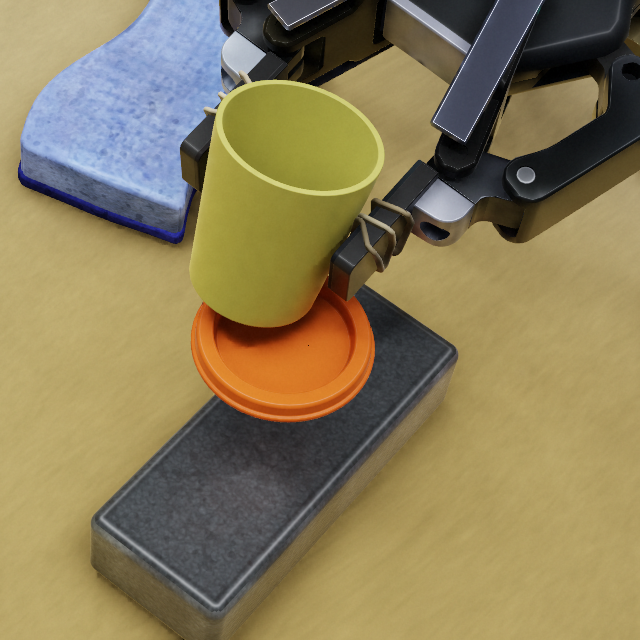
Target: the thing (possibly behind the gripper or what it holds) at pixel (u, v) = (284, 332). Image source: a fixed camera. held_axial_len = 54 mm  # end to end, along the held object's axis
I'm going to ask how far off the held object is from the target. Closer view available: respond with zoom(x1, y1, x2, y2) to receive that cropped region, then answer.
zoom(90, 130, 470, 510)
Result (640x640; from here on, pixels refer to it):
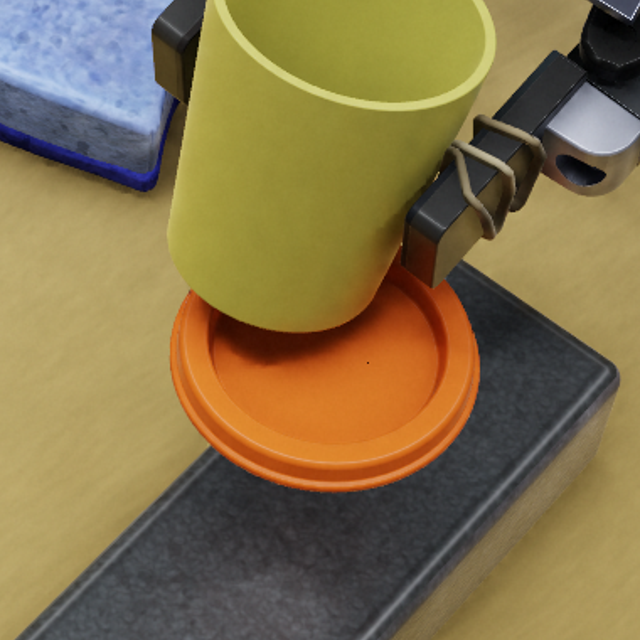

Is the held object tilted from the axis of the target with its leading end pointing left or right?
left

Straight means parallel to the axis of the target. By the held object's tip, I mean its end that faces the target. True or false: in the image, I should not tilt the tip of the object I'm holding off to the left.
True

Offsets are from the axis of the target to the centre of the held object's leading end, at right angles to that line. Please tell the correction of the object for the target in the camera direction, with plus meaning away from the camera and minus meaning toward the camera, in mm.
-10 mm

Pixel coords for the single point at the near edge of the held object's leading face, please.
(263, 331)

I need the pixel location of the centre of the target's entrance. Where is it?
(327, 340)

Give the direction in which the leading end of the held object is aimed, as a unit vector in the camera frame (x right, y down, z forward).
[-0.26, 0.68, 0.68]

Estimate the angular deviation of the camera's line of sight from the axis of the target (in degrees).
35

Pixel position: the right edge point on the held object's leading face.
(378, 282)

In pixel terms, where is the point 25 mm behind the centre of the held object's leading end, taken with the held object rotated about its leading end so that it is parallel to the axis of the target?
(286, 163)

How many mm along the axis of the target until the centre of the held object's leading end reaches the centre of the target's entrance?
8 mm

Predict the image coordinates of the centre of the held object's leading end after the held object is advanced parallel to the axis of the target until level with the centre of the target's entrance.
(269, 282)

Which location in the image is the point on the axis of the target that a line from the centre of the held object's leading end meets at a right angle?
(332, 314)

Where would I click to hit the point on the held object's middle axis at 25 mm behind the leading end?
(309, 145)

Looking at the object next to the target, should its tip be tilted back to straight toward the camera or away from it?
Its tip should be tilted back away from the camera.

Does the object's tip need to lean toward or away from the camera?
It needs to lean away from the camera.

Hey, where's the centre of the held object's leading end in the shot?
(273, 255)

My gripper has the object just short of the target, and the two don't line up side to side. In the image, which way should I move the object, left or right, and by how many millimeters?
Right, 11 mm

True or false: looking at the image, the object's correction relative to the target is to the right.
True

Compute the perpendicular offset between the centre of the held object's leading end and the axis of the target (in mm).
15
